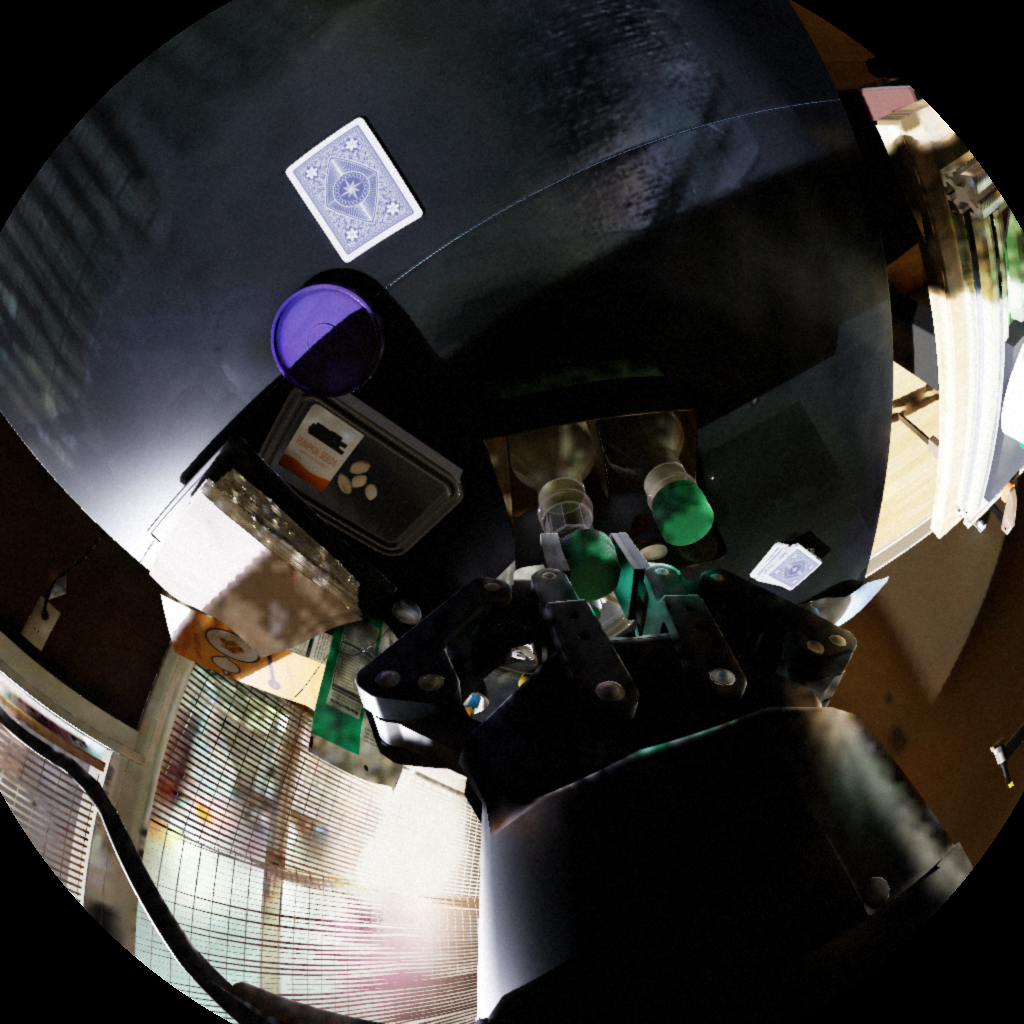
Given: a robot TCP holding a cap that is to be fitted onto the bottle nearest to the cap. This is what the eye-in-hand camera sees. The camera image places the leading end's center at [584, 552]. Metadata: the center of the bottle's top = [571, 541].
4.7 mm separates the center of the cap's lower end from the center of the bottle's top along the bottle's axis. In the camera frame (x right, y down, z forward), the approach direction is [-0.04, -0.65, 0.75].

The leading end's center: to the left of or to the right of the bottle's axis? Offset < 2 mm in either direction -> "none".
right
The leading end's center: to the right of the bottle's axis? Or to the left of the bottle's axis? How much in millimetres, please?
right, 4.3 mm
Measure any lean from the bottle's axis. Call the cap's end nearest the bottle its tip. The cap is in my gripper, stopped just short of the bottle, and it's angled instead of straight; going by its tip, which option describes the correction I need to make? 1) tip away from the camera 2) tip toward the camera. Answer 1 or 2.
2
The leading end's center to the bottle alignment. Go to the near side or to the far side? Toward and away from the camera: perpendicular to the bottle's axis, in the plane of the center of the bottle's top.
near side
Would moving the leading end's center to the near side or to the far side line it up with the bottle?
near side
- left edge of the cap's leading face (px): [555, 558]
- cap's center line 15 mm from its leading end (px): [590, 576]
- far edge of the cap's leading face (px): [588, 573]
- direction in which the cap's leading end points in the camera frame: [-0.01, -0.56, 0.83]
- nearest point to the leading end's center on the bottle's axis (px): [573, 549]
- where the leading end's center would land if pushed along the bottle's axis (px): [582, 544]
